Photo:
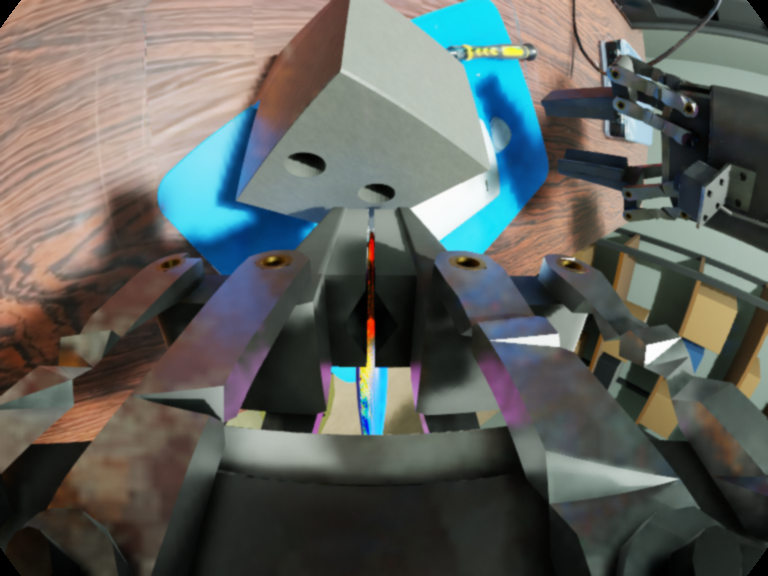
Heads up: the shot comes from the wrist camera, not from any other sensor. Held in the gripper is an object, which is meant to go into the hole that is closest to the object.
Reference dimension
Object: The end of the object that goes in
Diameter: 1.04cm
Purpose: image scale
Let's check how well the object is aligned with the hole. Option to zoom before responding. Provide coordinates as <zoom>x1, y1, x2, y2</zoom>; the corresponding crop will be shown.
<zoom>260, 120, 490, 350</zoom>
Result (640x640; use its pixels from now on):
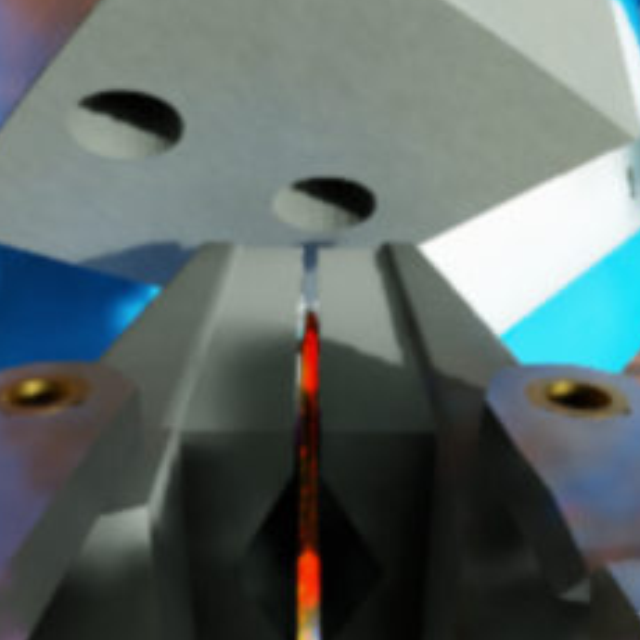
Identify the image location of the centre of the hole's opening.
(324,205)
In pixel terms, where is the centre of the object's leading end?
(311,311)
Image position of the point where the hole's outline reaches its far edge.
(324,231)
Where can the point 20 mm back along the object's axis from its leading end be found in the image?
(310,477)
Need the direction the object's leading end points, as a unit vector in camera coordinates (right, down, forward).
[0.00, -1.00, -0.08]
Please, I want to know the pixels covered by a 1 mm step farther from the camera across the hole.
4.1
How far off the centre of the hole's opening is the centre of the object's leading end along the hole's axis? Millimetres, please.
15 mm
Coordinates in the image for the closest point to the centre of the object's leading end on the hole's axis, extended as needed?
(325,309)
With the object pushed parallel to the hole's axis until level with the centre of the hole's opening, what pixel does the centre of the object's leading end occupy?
(310,207)
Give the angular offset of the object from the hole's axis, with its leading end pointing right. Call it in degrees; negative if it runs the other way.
1
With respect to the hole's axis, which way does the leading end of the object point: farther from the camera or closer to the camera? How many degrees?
19° closer
